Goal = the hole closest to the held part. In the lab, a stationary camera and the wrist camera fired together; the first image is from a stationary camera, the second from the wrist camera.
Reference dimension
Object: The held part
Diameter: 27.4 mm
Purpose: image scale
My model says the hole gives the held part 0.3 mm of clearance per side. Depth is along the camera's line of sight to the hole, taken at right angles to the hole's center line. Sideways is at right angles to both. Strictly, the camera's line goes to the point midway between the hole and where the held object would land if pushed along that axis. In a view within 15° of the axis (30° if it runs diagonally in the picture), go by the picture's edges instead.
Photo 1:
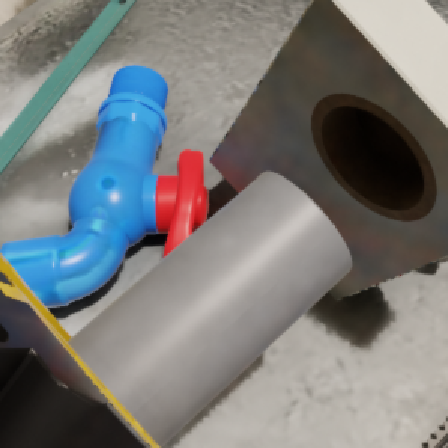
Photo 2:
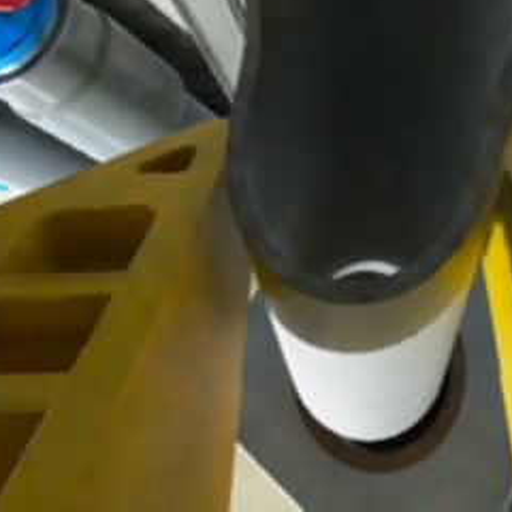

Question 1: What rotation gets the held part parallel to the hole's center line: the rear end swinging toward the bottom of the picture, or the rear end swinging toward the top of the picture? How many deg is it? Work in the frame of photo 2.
Down, 6.6°
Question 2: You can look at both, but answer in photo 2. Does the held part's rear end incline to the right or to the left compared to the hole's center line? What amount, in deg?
Right, 6.5°
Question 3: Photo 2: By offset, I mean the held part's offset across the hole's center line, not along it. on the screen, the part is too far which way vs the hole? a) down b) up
b
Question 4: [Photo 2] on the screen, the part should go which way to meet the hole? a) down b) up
a
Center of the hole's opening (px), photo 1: [370, 160]
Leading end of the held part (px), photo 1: [305, 222]
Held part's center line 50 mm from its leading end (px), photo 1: [121, 387]
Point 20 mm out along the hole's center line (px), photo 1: [311, 216]
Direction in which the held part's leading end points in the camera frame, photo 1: [0.73, -0.64, 0.22]
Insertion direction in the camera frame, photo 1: [0.68, -0.63, 0.37]
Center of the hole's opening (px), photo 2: [377, 362]
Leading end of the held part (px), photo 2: [367, 344]
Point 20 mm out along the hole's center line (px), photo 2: [365, 351]
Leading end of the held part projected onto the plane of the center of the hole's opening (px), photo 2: [380, 357]
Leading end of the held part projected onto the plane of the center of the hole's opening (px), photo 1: [368, 162]
